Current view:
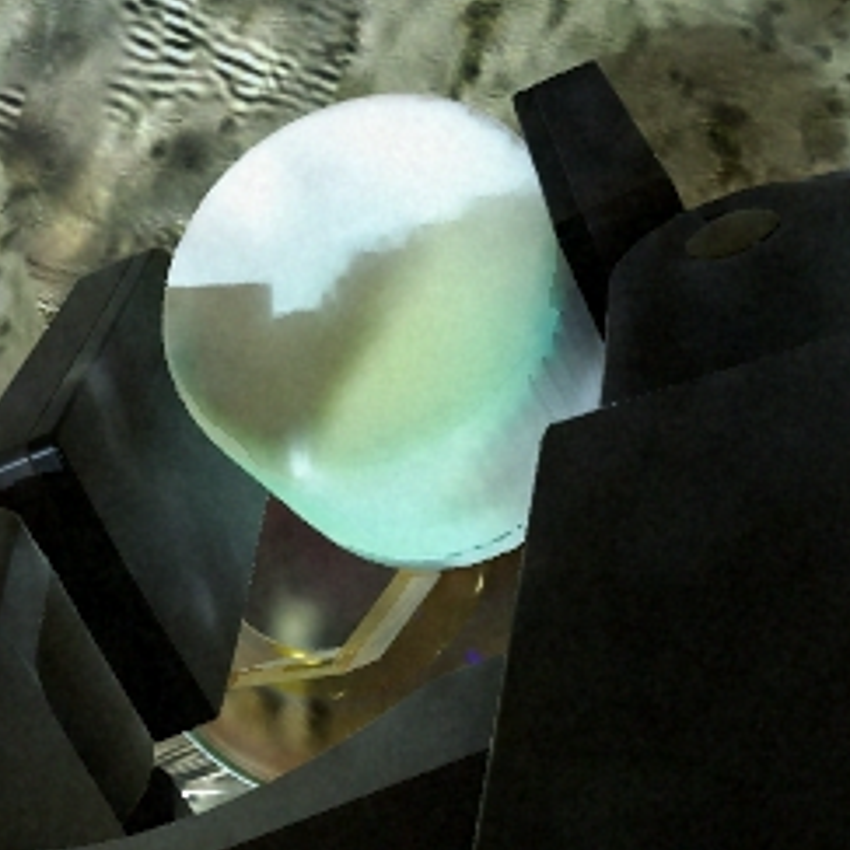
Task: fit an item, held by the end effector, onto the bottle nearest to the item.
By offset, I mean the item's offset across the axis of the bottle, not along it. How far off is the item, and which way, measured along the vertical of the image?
12 mm toward the top

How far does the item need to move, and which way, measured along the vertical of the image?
12 mm toward the bottom

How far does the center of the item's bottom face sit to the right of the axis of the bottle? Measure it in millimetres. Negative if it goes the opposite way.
17

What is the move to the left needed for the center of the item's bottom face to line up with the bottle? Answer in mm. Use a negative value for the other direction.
17

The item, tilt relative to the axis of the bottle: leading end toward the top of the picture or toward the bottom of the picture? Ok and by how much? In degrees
Down, 13°

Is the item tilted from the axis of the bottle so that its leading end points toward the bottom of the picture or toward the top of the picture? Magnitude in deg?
Down, 13°

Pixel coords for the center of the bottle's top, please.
(273, 537)

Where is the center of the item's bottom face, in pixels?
(444, 387)

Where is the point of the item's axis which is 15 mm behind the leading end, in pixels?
(398, 318)

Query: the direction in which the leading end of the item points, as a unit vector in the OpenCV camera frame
[0.22, 0.48, 0.85]

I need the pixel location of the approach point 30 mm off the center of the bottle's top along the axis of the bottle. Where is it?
(179, 527)

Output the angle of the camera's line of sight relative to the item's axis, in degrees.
25°

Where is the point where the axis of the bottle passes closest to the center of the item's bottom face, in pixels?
(246, 535)

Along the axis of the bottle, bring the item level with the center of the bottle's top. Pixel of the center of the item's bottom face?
(456, 401)
